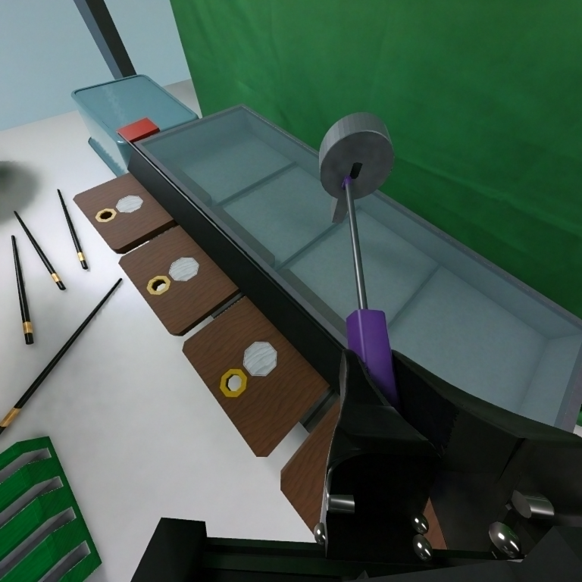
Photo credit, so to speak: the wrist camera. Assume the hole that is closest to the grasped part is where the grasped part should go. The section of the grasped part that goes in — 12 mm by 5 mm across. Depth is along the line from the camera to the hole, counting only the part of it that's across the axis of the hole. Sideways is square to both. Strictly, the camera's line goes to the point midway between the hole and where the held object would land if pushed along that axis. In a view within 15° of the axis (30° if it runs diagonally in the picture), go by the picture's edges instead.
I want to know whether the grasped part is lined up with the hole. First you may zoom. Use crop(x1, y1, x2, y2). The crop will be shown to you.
crop(300, 130, 400, 230)
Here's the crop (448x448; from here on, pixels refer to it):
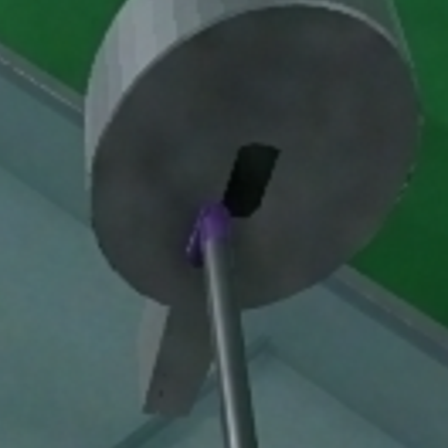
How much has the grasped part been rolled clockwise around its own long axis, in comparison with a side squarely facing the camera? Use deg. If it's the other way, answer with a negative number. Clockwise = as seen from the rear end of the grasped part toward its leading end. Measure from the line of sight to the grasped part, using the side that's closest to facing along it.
25.6
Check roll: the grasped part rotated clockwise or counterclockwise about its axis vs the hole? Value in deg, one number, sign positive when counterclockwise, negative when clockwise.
-3.0
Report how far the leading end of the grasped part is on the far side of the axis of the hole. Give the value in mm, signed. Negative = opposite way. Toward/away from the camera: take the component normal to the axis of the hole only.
2.4
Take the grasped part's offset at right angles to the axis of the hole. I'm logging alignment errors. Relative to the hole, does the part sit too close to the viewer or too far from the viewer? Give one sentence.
It sits too far from the viewer.
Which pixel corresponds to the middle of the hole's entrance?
(248, 182)
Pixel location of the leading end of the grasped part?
(206, 228)
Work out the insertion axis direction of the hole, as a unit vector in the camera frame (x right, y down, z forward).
[0.04, -0.89, 0.45]
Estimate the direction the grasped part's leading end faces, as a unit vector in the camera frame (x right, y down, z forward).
[0.04, -0.90, 0.44]
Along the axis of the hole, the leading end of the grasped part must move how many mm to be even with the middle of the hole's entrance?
6.3 mm
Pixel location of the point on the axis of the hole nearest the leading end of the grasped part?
(251, 202)
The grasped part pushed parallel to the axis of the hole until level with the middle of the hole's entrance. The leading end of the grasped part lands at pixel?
(203, 208)
